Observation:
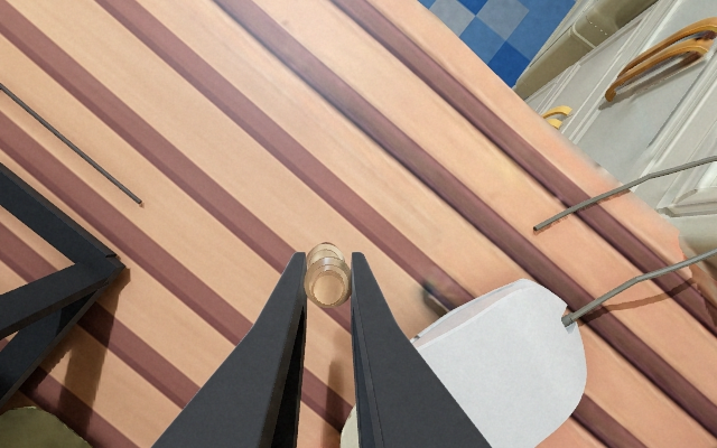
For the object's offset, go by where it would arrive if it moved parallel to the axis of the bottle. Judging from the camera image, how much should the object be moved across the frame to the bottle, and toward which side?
1.5 mm toward the left
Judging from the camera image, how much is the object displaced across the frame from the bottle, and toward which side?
1.5 mm toward the right
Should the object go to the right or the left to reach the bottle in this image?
The left
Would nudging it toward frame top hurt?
No
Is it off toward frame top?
No
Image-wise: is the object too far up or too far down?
Too far down
